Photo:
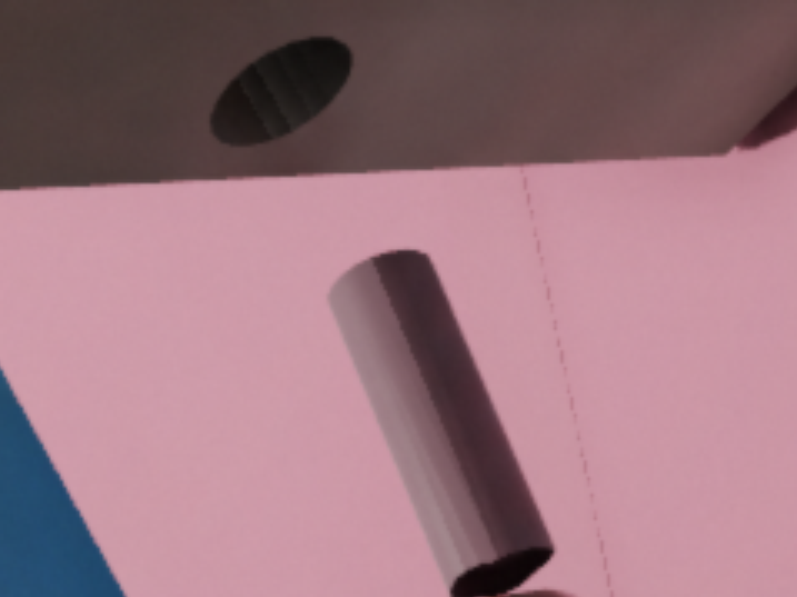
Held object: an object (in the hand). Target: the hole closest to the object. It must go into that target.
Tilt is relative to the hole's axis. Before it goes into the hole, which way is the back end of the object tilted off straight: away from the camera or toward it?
The back end is tilted 7° toward the camera.
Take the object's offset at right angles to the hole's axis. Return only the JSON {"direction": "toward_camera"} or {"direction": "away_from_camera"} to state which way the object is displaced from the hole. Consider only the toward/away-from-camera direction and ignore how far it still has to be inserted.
{"direction": "away_from_camera"}
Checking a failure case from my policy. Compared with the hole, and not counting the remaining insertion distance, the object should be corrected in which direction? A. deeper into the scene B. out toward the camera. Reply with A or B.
B
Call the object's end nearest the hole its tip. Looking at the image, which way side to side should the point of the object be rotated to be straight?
Left
